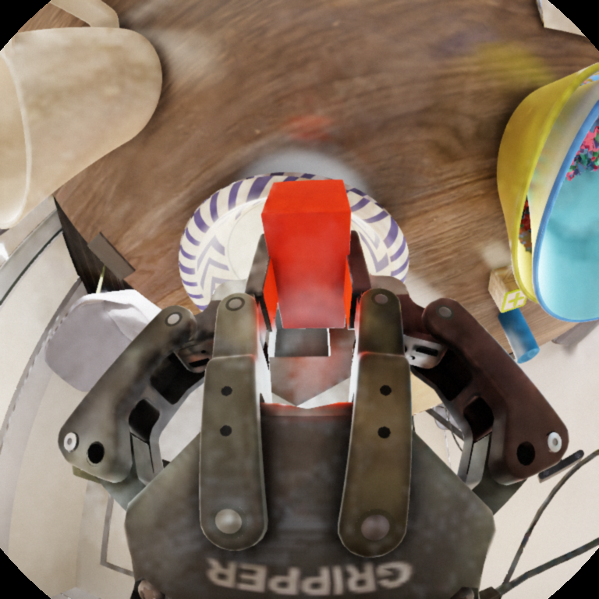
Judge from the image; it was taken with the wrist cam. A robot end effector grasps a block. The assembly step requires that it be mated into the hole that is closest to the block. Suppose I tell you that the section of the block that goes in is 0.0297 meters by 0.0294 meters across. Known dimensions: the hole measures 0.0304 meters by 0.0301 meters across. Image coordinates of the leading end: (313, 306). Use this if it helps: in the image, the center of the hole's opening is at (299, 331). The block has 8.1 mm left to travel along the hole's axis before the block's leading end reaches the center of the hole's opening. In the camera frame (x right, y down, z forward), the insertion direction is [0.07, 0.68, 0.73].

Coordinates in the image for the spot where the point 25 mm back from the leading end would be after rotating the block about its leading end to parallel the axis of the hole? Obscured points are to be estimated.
(312, 268)

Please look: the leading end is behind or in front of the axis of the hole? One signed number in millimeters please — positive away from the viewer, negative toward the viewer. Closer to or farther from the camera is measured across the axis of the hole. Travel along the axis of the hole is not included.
8.9

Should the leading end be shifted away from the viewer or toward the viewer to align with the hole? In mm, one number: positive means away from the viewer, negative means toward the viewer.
-8.9

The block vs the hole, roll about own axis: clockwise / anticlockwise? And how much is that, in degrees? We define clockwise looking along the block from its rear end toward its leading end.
2 degrees clockwise

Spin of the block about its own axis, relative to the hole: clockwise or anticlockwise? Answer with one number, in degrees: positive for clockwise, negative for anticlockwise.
2

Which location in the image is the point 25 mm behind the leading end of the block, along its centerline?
(311, 267)

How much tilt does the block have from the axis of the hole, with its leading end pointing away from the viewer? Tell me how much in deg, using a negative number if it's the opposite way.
-1

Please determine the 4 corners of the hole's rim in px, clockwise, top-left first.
(272, 309), (328, 308), (330, 356), (266, 356)

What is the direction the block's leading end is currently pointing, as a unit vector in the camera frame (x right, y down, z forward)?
[0.08, 0.70, 0.71]

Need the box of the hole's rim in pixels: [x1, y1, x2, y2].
[266, 308, 330, 356]

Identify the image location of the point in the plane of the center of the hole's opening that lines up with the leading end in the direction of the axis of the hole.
(314, 316)

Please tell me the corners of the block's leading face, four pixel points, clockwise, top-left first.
(287, 286), (341, 286), (344, 328), (281, 329)

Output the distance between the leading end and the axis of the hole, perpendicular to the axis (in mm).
12.2
